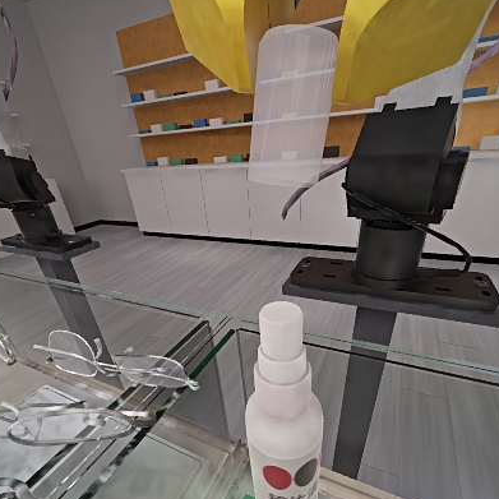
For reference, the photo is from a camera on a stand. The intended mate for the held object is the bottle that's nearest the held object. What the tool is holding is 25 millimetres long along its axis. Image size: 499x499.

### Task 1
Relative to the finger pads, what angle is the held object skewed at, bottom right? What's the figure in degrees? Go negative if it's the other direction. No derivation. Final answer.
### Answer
0

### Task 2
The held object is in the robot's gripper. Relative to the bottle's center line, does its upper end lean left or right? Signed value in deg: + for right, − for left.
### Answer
9

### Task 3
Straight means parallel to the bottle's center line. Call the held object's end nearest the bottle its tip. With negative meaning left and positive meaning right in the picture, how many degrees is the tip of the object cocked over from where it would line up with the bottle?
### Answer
-9°

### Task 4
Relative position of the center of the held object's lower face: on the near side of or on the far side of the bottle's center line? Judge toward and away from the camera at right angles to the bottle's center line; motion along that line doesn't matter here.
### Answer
Far side

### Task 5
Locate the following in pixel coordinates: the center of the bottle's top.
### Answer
(280, 310)

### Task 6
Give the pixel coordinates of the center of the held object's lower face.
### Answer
(282, 182)

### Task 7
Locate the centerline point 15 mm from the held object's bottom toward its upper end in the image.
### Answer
(292, 103)

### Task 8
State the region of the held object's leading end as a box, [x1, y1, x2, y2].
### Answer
[247, 177, 317, 187]

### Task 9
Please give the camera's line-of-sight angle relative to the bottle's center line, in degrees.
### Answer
59

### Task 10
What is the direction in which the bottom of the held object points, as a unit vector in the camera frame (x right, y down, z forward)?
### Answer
[-0.08, 0.86, 0.51]

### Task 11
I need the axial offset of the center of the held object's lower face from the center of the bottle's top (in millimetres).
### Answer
33.4

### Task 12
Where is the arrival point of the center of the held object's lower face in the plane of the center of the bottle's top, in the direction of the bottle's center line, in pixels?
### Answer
(282, 304)

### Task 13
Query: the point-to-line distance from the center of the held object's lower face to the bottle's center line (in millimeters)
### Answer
3.7
